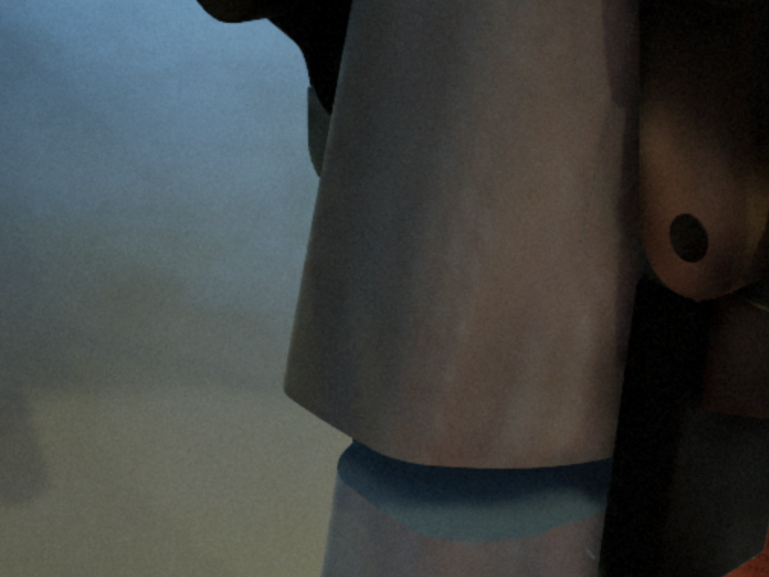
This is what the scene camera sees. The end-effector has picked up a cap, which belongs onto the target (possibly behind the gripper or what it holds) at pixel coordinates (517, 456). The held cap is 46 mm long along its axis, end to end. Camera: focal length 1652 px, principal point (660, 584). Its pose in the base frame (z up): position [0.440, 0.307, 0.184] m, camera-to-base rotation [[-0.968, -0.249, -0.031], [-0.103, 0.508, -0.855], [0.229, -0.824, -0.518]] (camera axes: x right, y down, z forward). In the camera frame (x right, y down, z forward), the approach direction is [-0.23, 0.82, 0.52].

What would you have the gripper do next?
Swing the cap's upper end 6° toward the camera, pivoting on its bottom. Shift the cap 3 mm right and 1 mm toward the camera. Then guide it straight on.

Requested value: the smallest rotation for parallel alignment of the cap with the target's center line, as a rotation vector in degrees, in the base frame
[-6, 1, 0]

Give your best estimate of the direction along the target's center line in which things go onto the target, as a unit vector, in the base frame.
[0.00, 0.00, -1.00]

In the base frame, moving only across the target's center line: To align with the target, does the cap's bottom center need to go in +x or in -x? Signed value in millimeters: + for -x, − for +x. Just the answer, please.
4

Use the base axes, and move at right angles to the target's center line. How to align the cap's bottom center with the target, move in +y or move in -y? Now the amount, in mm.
+y, 1 mm
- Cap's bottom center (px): (495, 398)
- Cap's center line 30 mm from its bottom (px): (562, 108)
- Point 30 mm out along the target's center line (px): (575, 183)
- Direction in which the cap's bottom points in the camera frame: [-0.26, 0.87, 0.42]
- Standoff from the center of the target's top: 6 mm
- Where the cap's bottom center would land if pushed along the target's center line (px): (485, 445)
